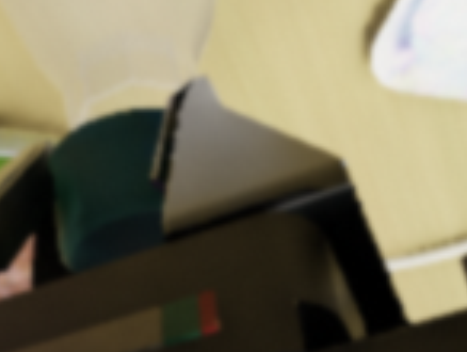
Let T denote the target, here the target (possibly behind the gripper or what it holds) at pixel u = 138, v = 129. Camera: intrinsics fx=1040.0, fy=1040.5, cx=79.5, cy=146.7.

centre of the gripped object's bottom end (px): [135, 163]
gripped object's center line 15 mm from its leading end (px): [147, 234]
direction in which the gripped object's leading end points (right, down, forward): [-0.10, -0.81, 0.58]
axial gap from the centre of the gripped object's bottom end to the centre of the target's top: 8.4 mm
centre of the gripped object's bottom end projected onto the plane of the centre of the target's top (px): [130, 131]

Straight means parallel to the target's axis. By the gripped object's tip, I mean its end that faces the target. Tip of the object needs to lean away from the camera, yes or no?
Yes

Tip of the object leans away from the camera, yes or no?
No

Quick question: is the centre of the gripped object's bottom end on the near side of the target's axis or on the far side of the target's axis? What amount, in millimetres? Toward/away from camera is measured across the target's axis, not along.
far side, 0.1 mm

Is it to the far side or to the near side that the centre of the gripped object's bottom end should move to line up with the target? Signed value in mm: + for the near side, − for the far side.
0.1
